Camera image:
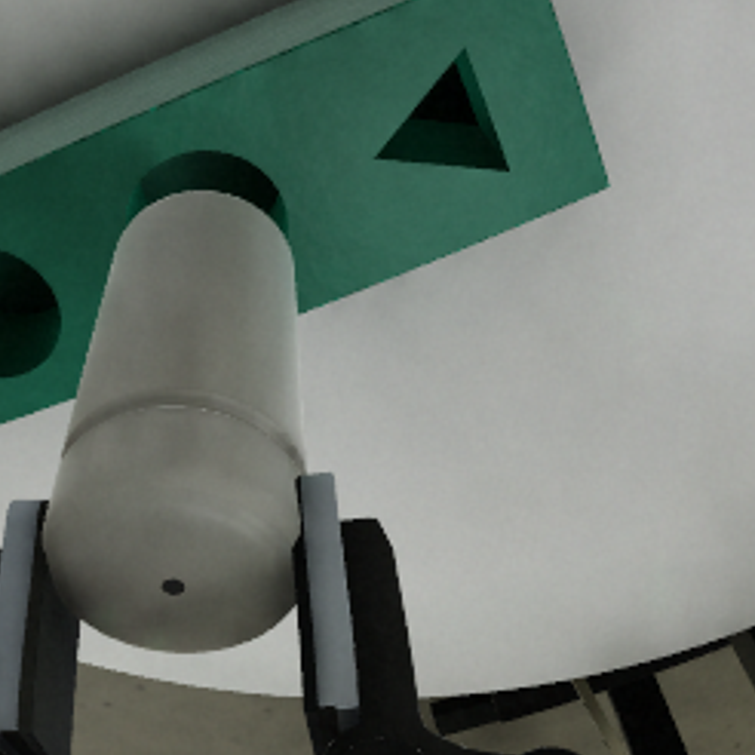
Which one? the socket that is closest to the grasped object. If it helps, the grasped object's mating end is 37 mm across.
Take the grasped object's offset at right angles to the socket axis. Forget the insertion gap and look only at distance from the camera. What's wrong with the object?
Too close to the camera.
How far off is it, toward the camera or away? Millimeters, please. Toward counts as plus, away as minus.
+6 mm
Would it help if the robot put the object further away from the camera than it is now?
Yes
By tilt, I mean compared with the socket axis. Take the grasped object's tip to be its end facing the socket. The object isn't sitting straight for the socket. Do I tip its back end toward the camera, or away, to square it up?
Toward
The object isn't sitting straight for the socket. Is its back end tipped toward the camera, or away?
Away
